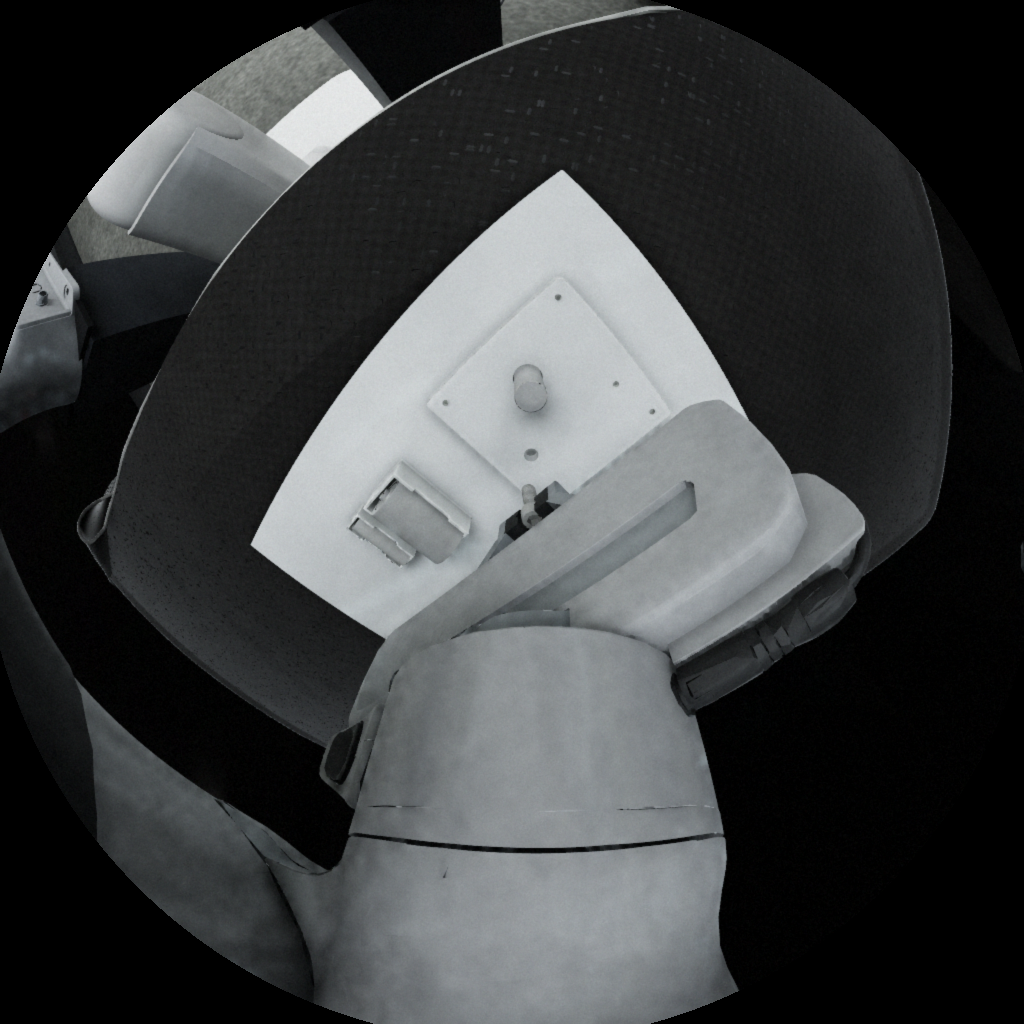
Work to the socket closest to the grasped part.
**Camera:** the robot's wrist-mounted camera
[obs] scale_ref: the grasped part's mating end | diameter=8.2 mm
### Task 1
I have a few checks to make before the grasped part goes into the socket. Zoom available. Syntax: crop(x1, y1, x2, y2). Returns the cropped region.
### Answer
crop(490, 410, 600, 520)
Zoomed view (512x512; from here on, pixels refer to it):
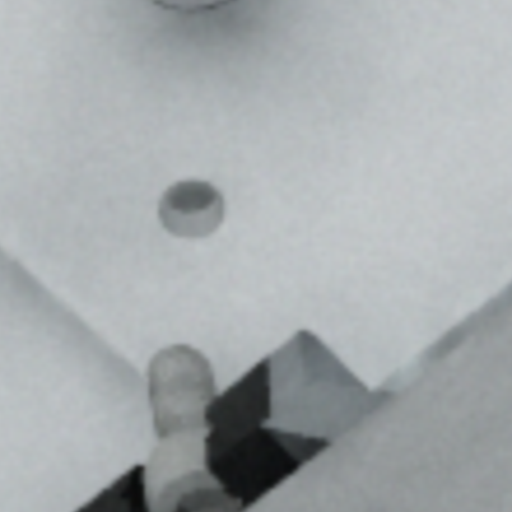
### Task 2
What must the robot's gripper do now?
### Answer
Tilt the grasped part's rear end 4 degrees to the left and 5 degrees nearer to the camera, pivoting on its leading end. Move the grasped part 3 mm to the right and 9 mm nearer to the camera. Then slide it straight in.
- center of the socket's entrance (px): [192, 210]
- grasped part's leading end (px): [179, 371]
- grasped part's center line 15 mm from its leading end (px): [192, 442]
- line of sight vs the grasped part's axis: 35 degrees
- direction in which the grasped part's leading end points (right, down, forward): [-0.07, -0.61, 0.79]
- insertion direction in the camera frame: [0.00, -0.55, 0.84]
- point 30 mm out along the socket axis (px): [202, 313]
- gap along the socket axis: 27 mm
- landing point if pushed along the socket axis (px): [172, 273]
